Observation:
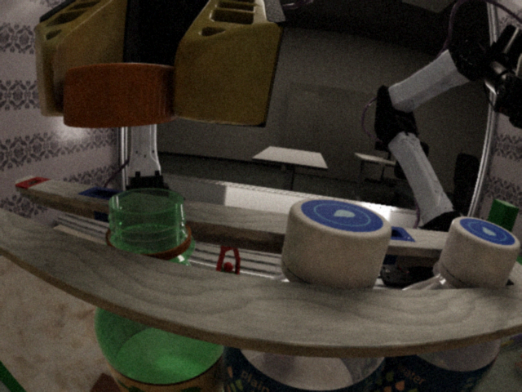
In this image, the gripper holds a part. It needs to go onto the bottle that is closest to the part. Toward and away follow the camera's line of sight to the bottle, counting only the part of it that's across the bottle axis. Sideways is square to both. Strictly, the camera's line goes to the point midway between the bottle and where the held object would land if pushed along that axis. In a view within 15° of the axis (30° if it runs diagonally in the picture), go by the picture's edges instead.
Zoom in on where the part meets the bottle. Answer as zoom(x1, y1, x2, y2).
zoom(0, 30, 290, 320)
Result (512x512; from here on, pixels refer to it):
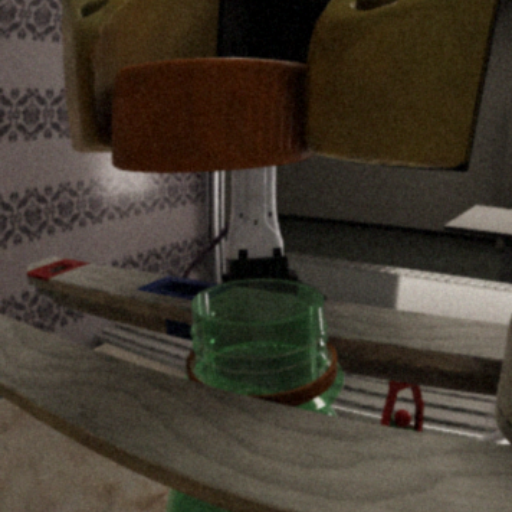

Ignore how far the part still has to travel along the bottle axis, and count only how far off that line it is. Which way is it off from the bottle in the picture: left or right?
Left

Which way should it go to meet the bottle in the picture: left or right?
Right

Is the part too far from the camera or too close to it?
Too close to the camera, by 11.3 mm.

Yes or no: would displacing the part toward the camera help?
No

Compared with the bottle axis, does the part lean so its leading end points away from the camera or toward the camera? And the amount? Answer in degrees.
Away, 7°

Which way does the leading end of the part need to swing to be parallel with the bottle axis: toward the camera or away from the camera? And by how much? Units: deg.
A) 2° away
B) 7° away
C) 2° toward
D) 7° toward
D
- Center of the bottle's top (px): [257, 298]
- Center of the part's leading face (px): [213, 153]
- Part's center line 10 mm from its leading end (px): [216, 84]
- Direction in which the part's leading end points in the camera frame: [-0.14, 0.90, 0.41]
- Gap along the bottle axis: 25.8 mm
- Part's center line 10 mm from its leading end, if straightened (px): [217, 84]
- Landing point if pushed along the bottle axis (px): [218, 324]
